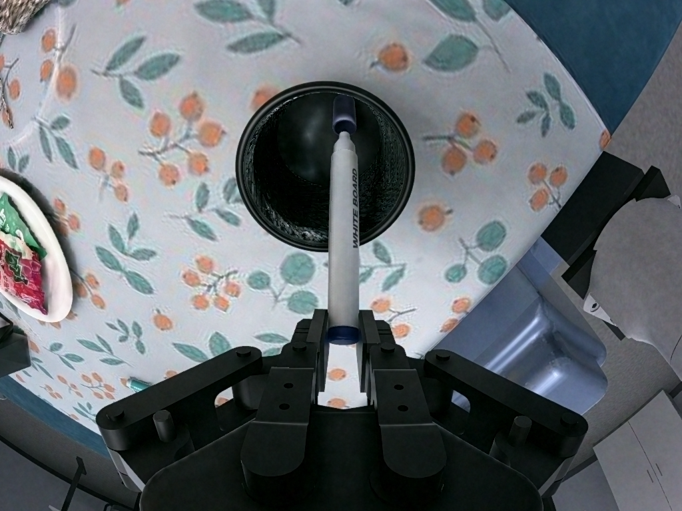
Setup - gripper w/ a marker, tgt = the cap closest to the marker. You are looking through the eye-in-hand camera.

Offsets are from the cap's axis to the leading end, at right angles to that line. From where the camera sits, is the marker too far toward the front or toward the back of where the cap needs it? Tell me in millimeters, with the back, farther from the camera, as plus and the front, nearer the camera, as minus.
-7.3 mm
